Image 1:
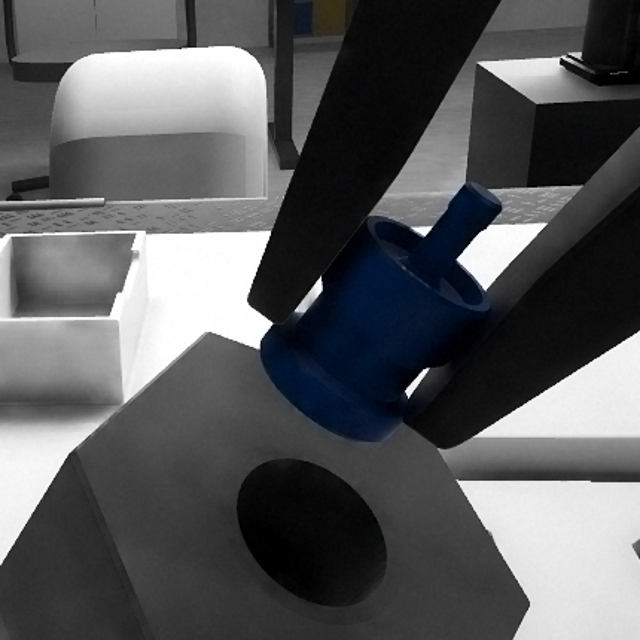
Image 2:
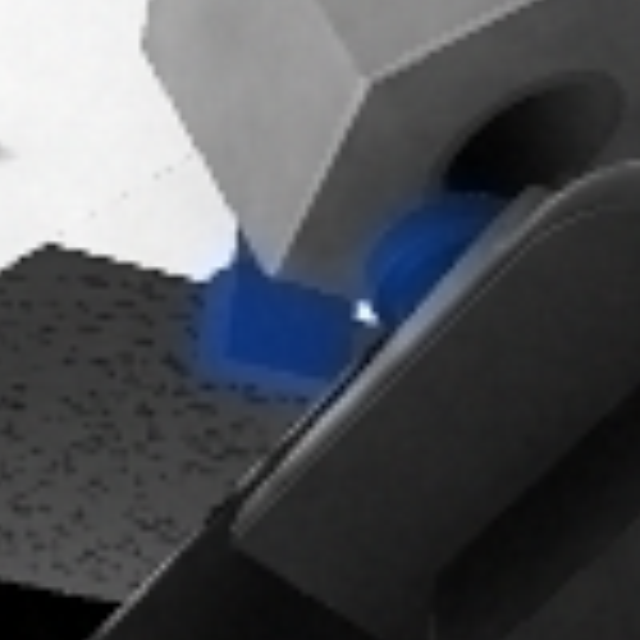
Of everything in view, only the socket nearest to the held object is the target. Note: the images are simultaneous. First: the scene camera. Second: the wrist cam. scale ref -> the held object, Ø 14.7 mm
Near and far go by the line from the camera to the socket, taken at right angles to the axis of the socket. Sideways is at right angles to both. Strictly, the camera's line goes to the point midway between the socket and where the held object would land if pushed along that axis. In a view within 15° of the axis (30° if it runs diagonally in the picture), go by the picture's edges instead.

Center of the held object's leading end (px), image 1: (323, 388)
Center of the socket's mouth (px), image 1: (312, 529)
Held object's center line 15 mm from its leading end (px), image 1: (428, 263)
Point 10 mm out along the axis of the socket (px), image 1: (372, 472)
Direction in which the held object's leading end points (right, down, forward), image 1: [-0.47, 0.70, 0.54]
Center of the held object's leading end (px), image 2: (450, 257)
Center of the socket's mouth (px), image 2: (525, 148)
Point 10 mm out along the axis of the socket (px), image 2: (585, 240)
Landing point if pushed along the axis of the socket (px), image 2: (409, 190)
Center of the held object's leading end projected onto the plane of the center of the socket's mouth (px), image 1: (285, 431)
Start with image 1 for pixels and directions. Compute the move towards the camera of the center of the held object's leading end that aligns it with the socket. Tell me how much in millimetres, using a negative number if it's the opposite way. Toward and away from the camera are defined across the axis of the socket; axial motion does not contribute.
+7.3
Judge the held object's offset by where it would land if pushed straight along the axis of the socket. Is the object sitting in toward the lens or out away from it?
out
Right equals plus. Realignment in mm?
8.1 mm
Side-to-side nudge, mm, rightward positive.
8.1 mm
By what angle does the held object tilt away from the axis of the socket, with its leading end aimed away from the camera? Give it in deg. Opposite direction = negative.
-17
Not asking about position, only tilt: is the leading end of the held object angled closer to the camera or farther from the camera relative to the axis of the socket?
Closer
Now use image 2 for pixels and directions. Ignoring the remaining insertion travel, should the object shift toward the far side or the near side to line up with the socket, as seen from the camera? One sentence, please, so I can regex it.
It should shift toward the far side.
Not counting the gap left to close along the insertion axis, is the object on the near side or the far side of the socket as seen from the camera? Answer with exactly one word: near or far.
near
